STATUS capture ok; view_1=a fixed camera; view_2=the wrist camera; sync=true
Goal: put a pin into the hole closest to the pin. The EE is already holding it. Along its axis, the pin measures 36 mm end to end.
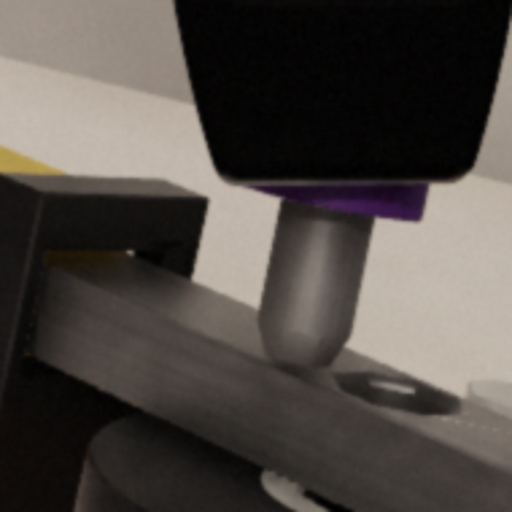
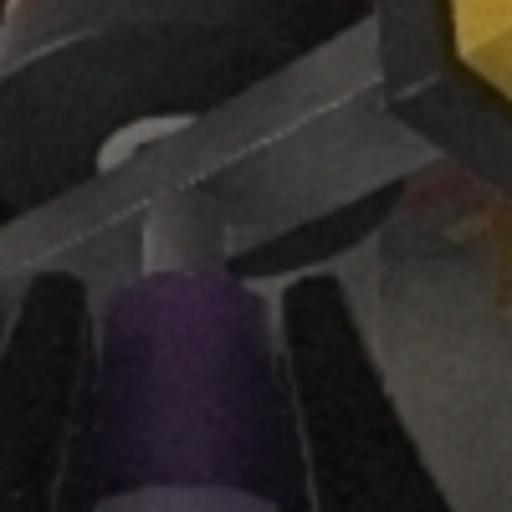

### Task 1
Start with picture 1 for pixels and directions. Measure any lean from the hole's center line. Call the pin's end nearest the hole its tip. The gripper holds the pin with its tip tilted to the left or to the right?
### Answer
The tip is tilted to the right.
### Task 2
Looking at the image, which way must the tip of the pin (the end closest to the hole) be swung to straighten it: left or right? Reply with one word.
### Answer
left
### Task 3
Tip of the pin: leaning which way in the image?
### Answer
Right
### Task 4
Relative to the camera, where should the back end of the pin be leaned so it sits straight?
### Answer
Toward the camera
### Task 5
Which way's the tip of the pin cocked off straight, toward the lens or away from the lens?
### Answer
Toward
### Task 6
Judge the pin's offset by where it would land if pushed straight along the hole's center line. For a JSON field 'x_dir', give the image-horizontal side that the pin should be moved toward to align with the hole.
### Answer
right
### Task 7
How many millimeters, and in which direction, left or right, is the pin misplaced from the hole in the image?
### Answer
9 mm, left
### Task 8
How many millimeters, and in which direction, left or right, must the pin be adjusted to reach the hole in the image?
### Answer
9 mm, right
